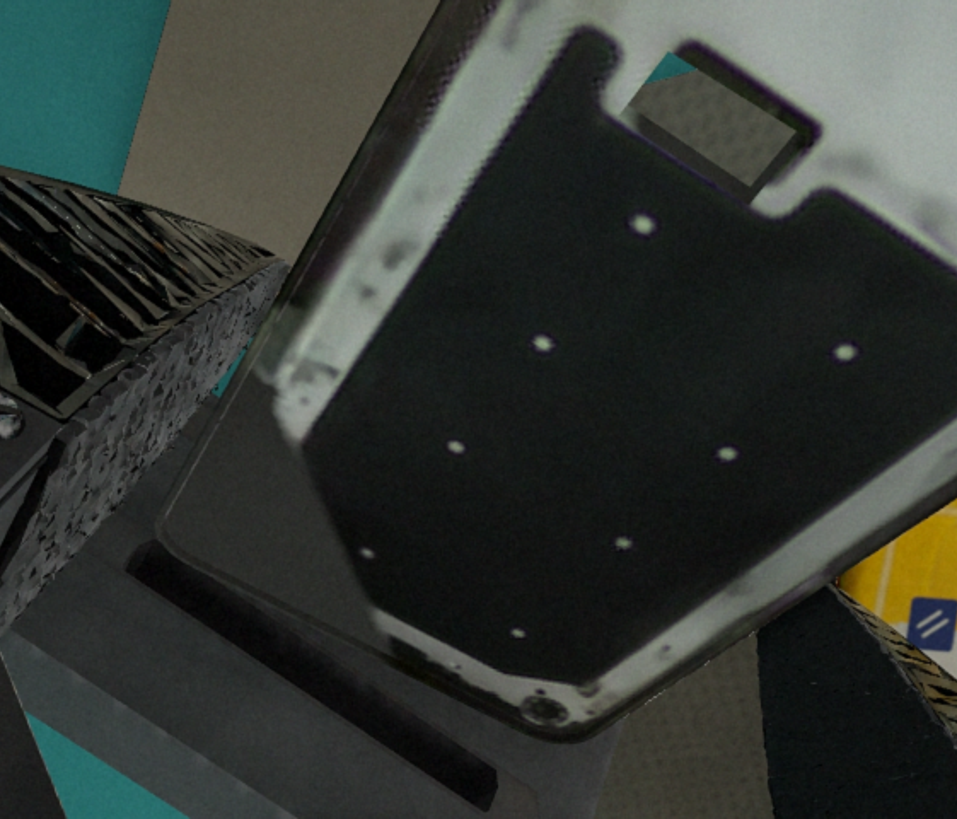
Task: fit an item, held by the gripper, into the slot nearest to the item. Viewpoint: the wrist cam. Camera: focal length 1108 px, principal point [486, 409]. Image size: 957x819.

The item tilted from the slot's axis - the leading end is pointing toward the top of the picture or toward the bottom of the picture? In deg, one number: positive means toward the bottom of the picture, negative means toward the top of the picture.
1
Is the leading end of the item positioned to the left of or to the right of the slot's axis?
Left
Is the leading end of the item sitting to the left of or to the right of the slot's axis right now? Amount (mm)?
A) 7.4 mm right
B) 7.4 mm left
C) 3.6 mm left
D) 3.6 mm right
C
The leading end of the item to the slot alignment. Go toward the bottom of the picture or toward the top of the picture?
Up
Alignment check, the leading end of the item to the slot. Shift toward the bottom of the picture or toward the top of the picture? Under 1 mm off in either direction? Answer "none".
Up
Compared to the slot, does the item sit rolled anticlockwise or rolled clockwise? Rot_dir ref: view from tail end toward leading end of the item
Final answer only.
Anticlockwise
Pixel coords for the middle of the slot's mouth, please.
[318, 674]
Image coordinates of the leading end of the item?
[366, 642]
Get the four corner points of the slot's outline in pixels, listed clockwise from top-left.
[147, 534], [503, 774], [487, 814], [119, 567]
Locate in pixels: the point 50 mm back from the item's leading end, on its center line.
[522, 483]
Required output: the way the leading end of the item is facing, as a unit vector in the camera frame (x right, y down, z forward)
[-0.48, 0.56, 0.68]
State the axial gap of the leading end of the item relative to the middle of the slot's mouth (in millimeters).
32.8 mm
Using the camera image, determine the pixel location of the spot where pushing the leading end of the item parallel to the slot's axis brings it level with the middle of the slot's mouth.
[295, 715]
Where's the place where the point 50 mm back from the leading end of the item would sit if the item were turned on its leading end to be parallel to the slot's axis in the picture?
[519, 488]
